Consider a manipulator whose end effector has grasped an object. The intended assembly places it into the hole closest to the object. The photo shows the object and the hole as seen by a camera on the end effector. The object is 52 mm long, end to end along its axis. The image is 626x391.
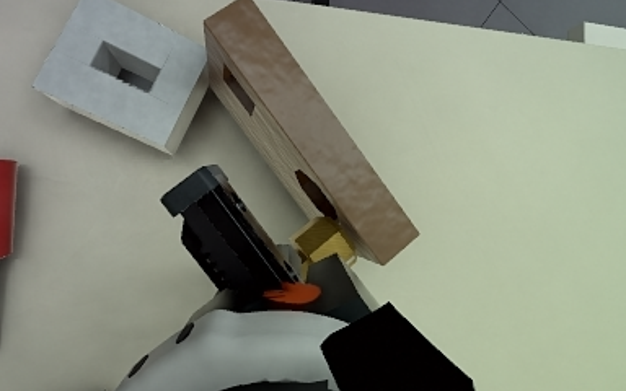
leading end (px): (340, 234)
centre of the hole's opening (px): (316, 197)
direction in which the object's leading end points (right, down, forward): [0.78, -0.60, 0.21]
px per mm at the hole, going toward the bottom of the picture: 2.1
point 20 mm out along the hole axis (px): (283, 223)
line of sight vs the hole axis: 77°
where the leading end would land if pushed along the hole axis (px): (343, 231)
